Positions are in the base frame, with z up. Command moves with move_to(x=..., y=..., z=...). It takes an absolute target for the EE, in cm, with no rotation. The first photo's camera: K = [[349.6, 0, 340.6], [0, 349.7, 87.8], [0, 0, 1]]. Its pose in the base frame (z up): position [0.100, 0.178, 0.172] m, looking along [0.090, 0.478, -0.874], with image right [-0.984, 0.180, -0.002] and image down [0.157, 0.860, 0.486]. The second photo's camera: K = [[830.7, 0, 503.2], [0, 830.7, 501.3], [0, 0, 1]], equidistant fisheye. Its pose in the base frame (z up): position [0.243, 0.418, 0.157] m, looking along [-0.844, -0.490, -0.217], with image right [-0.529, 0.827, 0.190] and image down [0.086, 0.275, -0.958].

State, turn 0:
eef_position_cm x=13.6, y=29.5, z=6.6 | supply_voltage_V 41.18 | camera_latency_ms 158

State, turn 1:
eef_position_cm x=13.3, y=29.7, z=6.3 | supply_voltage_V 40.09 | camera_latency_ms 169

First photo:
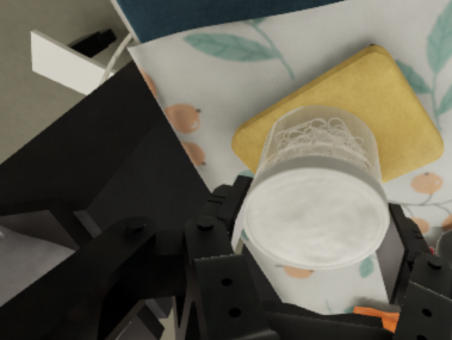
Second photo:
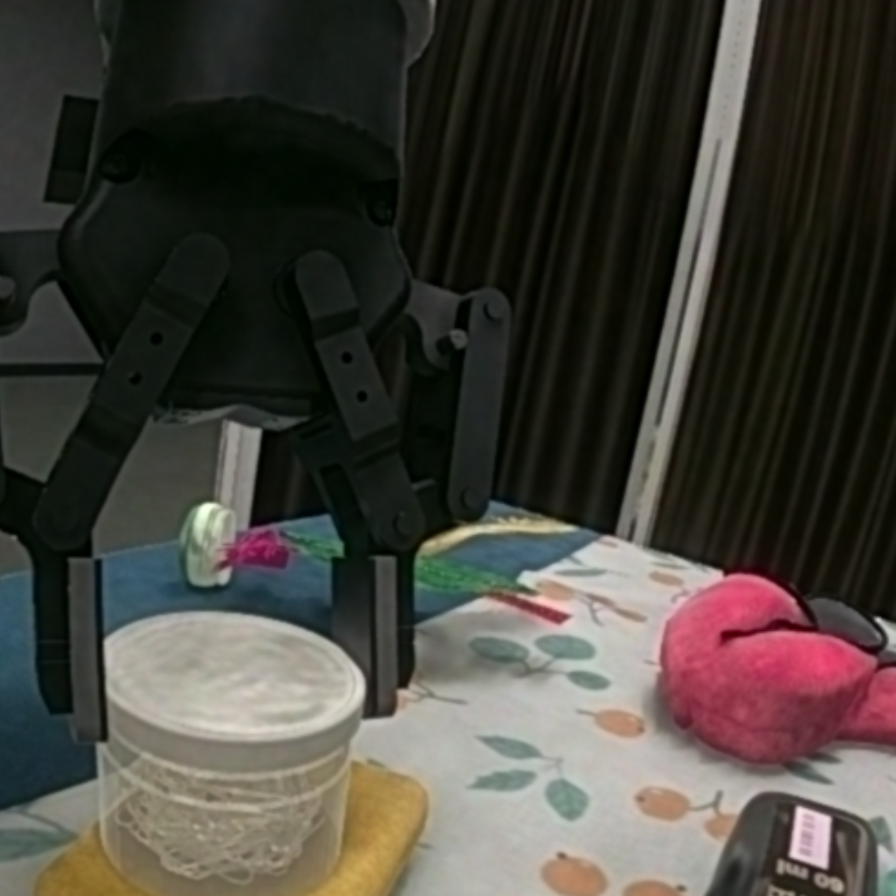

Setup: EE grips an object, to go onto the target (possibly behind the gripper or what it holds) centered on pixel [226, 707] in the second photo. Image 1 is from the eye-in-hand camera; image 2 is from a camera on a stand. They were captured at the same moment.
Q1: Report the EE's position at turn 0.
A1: x=13.6, y=29.5, z=6.6
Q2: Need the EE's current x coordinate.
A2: 13.3
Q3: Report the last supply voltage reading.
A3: 40.09 V
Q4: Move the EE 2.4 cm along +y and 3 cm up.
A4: move_to(x=13.3, y=32.1, z=9.3)
